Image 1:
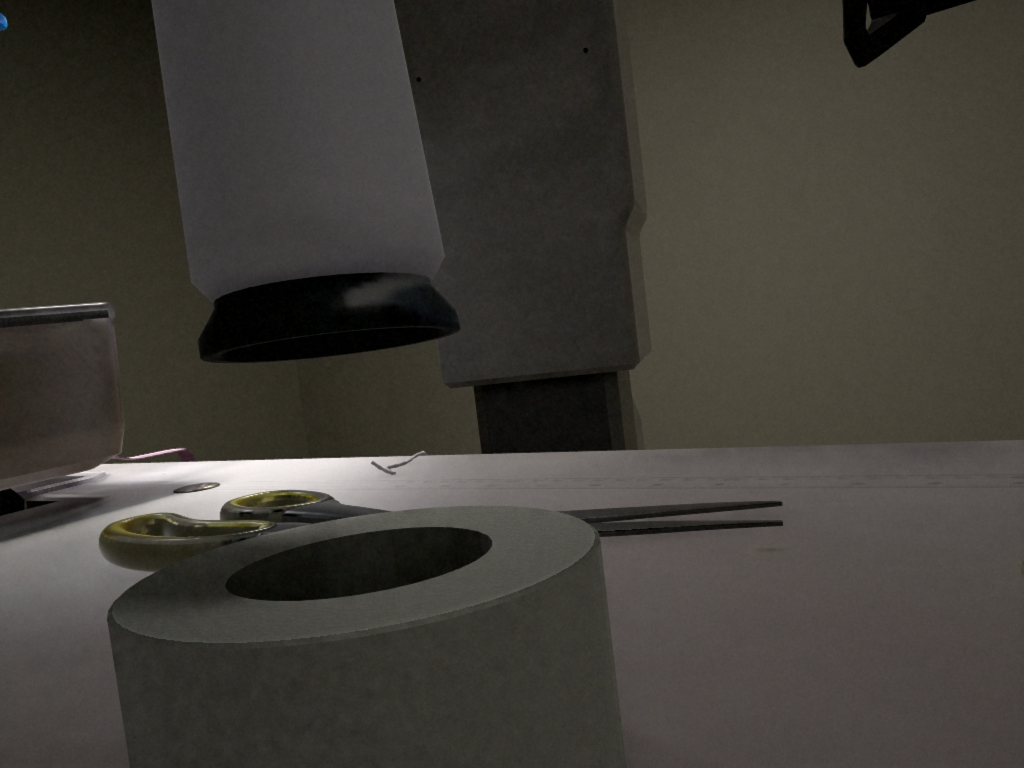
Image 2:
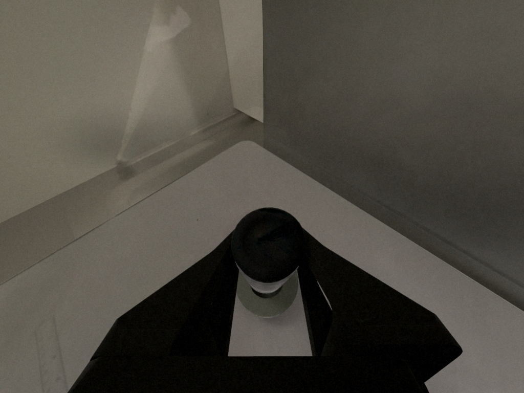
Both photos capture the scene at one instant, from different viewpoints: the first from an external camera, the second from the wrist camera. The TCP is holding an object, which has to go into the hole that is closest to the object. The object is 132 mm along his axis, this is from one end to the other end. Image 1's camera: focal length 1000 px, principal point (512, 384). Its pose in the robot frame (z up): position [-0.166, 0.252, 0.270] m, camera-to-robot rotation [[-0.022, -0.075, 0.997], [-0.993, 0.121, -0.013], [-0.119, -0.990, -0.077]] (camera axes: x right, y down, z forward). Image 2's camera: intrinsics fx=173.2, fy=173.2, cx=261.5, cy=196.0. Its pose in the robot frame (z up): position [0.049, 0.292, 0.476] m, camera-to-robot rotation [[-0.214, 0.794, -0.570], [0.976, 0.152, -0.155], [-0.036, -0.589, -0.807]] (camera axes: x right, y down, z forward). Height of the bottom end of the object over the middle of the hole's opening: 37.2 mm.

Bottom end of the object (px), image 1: (333, 345)
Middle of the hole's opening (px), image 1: (361, 559)
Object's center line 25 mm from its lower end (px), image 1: (315, 200)
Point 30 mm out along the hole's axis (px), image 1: (338, 387)
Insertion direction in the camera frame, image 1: [0.12, 0.99, 0.08]
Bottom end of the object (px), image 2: (265, 272)
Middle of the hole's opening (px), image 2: (266, 278)
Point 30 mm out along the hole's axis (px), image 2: (266, 273)
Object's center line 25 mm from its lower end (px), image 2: (265, 269)
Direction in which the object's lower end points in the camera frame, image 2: [0.05, 0.49, 0.87]
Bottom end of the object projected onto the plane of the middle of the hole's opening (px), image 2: (266, 278)
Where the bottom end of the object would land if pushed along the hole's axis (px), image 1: (362, 559)
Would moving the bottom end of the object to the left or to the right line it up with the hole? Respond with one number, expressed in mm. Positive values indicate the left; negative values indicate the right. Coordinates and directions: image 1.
0.1
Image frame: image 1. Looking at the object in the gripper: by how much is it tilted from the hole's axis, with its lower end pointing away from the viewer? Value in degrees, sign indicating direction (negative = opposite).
-7
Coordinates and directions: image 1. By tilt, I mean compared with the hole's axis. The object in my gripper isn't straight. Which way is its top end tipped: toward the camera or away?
Away from the camera.
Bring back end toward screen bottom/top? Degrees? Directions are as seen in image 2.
Toward screen top, 6°
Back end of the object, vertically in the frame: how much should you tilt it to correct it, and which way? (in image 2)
6°, up
